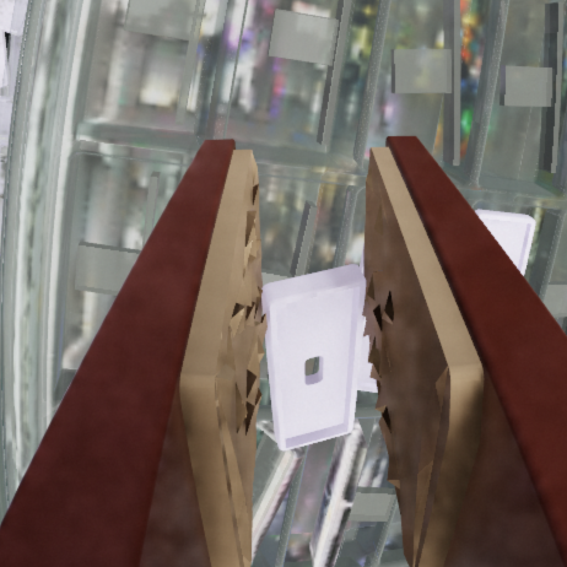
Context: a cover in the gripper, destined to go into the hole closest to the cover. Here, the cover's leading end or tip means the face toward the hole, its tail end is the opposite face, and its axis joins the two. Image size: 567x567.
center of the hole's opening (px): (266, 301)
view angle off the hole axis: 26 degrees
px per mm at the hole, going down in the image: 5.7
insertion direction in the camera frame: [-0.31, -0.16, 0.94]
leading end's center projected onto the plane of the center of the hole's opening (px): (274, 309)
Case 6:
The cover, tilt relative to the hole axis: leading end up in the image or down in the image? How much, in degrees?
up, 25 degrees
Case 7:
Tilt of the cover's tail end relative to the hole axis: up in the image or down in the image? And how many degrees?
down, 25 degrees
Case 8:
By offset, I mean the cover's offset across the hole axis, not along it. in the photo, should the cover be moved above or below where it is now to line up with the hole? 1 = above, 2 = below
1
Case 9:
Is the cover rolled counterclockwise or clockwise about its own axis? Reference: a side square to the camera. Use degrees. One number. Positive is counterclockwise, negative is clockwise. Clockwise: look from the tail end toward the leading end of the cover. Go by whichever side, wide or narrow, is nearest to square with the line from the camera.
-12
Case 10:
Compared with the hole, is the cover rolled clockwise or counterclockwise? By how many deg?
counterclockwise, 18 degrees
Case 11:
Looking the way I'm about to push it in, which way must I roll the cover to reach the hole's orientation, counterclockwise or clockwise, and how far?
Clockwise, 18°.
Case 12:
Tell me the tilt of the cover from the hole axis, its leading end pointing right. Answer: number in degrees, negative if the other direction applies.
-1
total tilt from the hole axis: 25 degrees
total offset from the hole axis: 2.0 mm
